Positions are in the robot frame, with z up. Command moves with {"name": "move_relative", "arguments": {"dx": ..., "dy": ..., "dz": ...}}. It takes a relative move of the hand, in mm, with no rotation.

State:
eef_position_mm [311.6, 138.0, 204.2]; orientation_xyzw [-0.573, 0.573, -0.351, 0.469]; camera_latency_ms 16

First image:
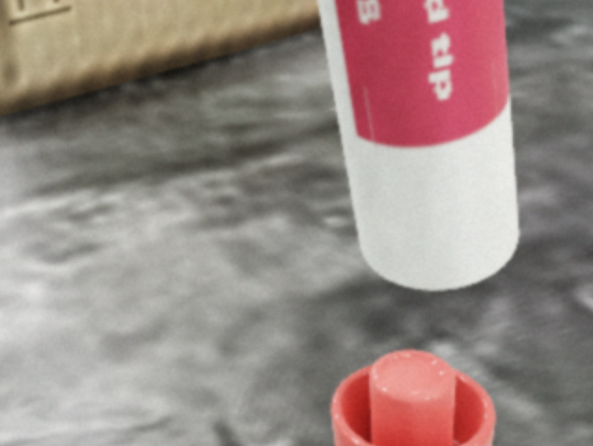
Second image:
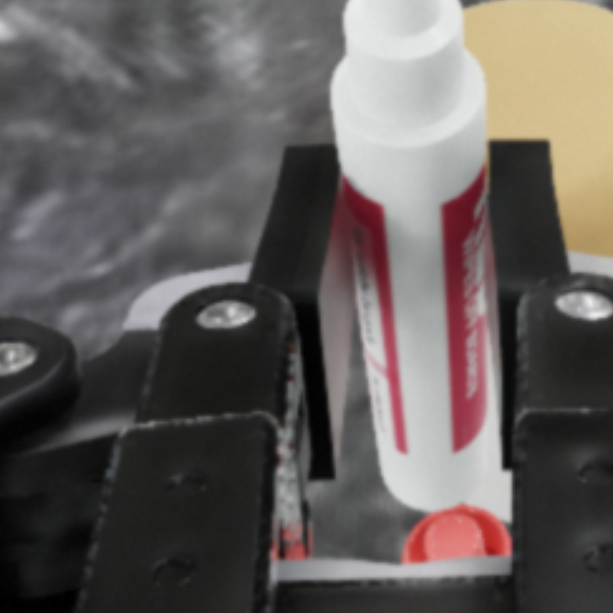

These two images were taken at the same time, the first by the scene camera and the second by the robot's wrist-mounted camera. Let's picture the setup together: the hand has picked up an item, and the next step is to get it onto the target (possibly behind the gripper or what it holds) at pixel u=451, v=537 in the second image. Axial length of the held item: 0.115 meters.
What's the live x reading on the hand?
311.6 mm
